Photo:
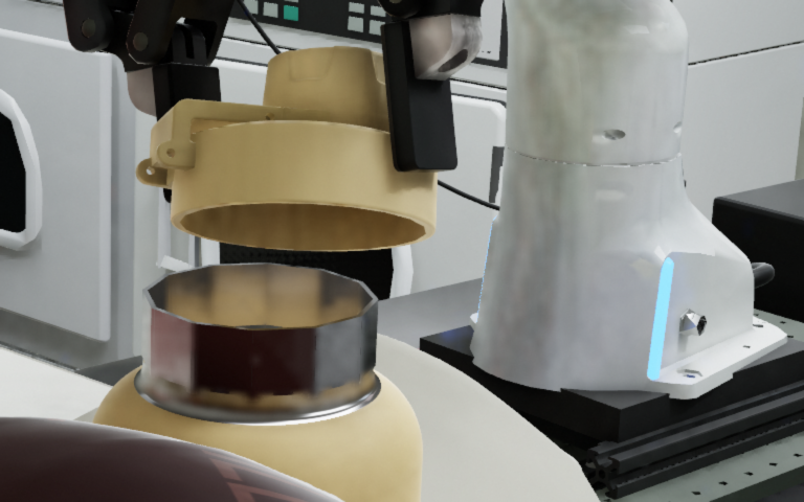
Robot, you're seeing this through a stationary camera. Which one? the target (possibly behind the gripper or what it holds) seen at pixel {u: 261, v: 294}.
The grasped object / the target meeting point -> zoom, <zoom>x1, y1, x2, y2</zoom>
<zoom>0, 0, 490, 490</zoom>
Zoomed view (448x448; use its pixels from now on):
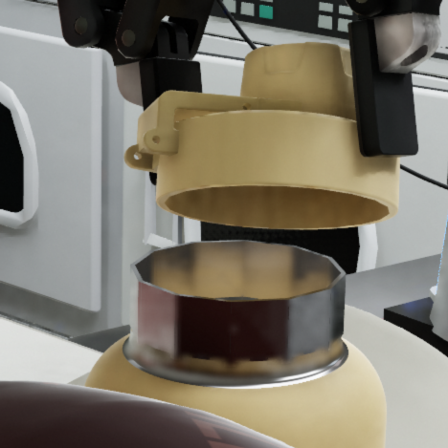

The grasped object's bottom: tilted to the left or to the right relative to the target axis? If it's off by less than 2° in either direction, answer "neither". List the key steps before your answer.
Bottom at (277, 208)
30 mm back along its center line: (281, 107)
If it were straight, that would be at (280, 106)
The difference has a component of 1.2 px to the right
At about 3.49 px/mm, that's 1.2 / 3.49 = 0.3 mm
Its top leans asin(0.3 / 30) = 1° that way, so its bottom points to the left
=> neither

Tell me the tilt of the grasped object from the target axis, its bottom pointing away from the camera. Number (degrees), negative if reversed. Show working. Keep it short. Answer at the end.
If it were straight, the grasped object would be seen about 75° from end-on
It's seen about 101° from end-on
Its top leans 101 - 75 = 26° further from the camera, so its bottom points nearer to the camera
=> -26

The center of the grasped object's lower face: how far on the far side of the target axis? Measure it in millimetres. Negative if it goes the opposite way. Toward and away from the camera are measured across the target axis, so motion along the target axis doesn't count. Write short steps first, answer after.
Bottom at (277, 208), target at (238, 269)
Gap along the axis ≈ 20.4 mm
Pushed straight on, it lands at (275, 276)
Its miss has a component of 6.1 px nearer to the camera
Scale that way ≈ 0.99 px/mm
Offset = 6.1 / 0.99 = 6.2 mm
=> -6.2

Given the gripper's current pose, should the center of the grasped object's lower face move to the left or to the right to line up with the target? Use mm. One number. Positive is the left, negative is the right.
10.6

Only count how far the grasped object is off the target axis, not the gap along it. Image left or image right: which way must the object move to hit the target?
Image left

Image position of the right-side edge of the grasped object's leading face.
(398, 213)

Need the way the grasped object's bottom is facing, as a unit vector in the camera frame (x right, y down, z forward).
[-0.03, 0.98, -0.18]

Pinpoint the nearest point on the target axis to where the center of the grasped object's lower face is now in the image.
(240, 202)
